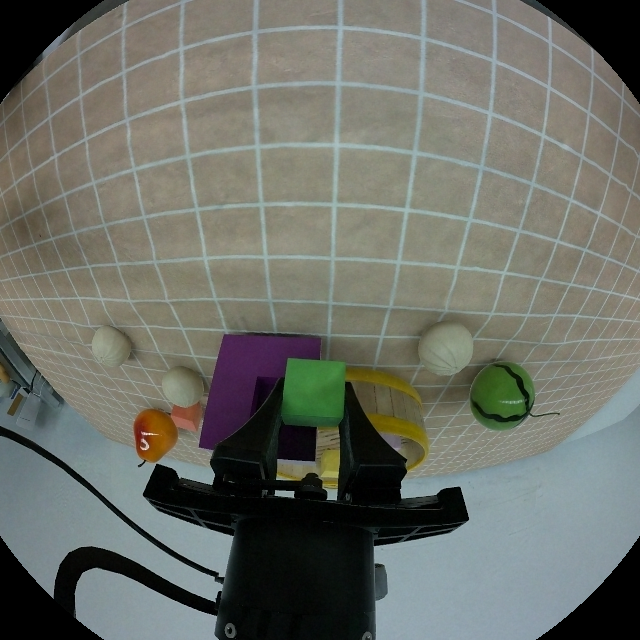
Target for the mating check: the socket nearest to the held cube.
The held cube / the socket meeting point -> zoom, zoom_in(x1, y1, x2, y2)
zoom_in(230, 300, 430, 500)
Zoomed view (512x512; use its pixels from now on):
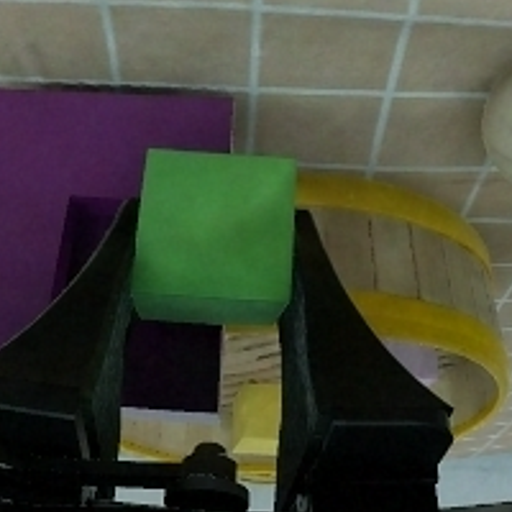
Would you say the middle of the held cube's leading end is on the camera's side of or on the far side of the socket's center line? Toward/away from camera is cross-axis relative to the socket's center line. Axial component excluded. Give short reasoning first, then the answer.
Leading end at (211, 262), socket at (121, 256)
Gap along the axis ≈ 8.4 mm
Pushed straight in, it lands at (212, 271)
Its miss has a component of 37.6 px towards the camera
Scale that way ≈ 3.39 px/mm
Offset = 37.6 / 3.39 = 11.1 mm
Answer: camera's side
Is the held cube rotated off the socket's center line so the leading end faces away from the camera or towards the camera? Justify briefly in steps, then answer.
Leading end at (211, 262)
30 mm back along its center line: (217, 228)
If it were straight, that would be at (208, 220)
The difference has a component of 9.3 px towards the camera
At about 4.16 px/mm, that's 9.3 / 4.16 = 2.2 mm
Its rear end leans asin(2.2 / 30) = 4° that way, so its leading end points away from the camera
Answer: away
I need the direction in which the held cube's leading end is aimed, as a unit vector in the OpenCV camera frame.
[-0.07, 0.54, 0.84]
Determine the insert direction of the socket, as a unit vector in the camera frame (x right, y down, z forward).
[0.00, 0.59, 0.81]
